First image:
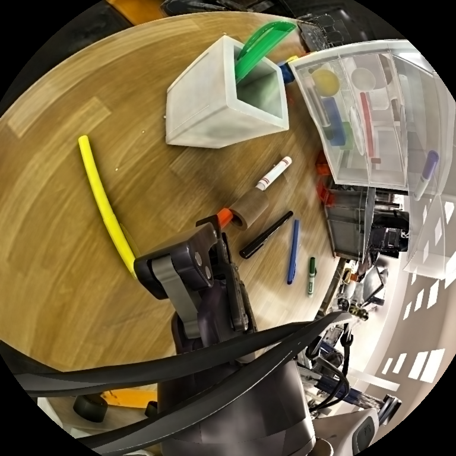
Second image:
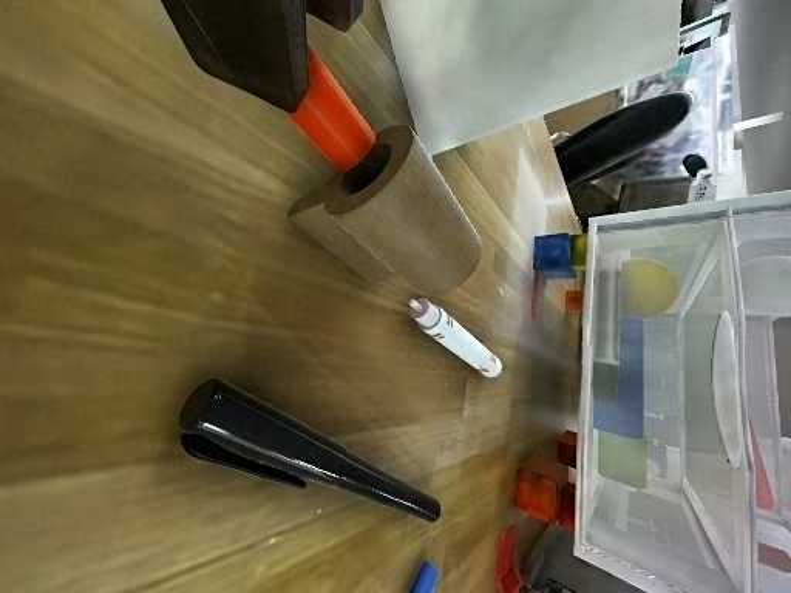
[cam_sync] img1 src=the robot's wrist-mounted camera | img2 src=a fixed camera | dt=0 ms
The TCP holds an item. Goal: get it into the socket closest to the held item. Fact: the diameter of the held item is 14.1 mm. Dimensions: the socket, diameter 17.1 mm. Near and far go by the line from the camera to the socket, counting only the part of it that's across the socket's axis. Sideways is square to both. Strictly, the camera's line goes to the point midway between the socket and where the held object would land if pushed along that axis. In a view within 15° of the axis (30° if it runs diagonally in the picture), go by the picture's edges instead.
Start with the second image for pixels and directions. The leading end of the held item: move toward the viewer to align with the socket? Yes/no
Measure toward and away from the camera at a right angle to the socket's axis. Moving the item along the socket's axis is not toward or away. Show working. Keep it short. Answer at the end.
The second image: leading end at (356, 153), socket at (364, 168)
The first image: leading end at (228, 213), socket at (236, 220)
Let g be the gap along the axis, d the offset away from the second image's camera, and s the offset to the right in the second image
s ≈ 1.0 mm
In the second image it looks 4.5 mm out along the axis: 0.92 g + 0.38 d = 4.5
In the first image it looks -11.4 mm across the axis (right is positive): -0.98 d - 0.19 s = -11.4
Solving: g = 0.2 mm, d = 11.4 mm
Answer: Yes

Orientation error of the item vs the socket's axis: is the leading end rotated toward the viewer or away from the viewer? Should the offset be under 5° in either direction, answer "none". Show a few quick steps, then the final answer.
Leading end at (356, 153)
10 mm back along its center line: (330, 122)
If it were straight, that would be at (330, 122)
The difference has a component of 0.0 px away from the viewer
At about 1.05 px/mm, that's 0.0 / 1.05 = 0.0 mm
Its back end leans asin(0.0 / 10) = 0° that way
Answer: none

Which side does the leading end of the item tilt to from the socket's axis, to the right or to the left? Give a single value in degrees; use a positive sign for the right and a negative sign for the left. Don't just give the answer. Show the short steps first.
Leading end at (356, 153)
10 mm back along its center line: (330, 122)
If it were straight, that would be at (330, 122)
The difference has a component of 0.0 px to the right
At about 3.99 px/mm, that's 0.0 / 3.99 = 0.0 mm
Its back end leans asin(0.0 / 10) = 0° that way
Answer: 0

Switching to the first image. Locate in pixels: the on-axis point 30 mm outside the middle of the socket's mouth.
(217, 239)

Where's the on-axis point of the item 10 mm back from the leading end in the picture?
(221, 219)

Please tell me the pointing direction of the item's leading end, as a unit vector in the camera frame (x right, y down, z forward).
[0.64, -0.64, 0.42]

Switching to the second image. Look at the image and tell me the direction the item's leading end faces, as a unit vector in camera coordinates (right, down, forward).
[0.57, 0.46, 0.68]

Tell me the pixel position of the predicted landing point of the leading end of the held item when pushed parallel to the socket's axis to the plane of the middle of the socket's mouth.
(356, 153)

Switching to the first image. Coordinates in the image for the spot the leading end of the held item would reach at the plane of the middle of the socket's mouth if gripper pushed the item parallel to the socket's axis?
(228, 213)

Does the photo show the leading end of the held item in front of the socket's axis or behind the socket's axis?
Behind
